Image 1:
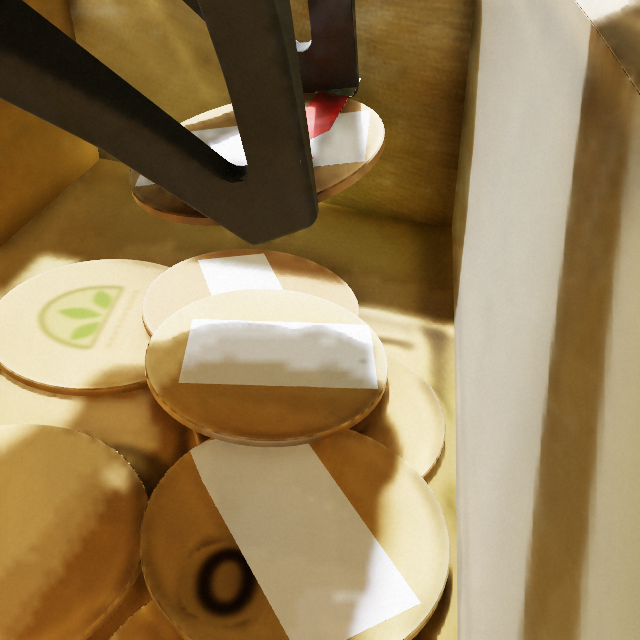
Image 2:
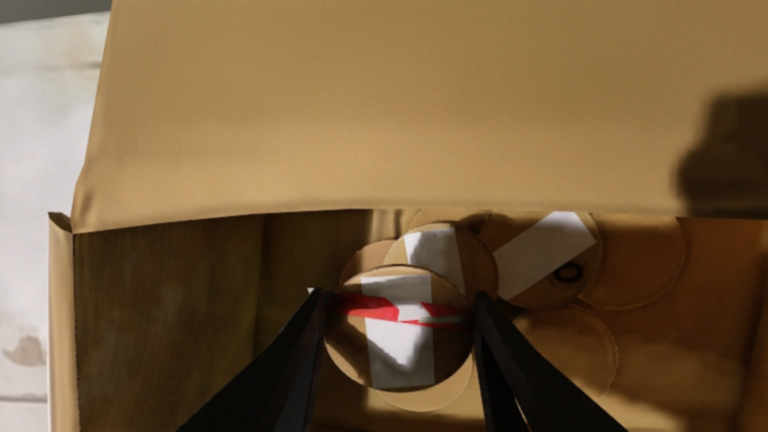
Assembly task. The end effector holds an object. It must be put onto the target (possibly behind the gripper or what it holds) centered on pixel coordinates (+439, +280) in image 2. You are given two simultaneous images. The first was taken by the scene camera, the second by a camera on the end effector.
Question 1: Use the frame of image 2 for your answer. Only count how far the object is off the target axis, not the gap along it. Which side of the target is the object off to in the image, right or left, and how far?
Left, 15.6 mm
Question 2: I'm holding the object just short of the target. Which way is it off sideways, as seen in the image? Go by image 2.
Left.
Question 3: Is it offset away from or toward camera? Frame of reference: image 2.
Away
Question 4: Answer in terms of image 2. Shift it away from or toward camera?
Toward
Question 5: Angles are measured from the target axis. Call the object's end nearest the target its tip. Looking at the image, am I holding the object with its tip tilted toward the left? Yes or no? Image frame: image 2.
Yes
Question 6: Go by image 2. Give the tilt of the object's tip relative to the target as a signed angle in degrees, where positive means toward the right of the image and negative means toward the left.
-6°
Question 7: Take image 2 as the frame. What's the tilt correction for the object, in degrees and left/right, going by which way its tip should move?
6° right
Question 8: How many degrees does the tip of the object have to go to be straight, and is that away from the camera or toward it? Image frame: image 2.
13°, away from the camera
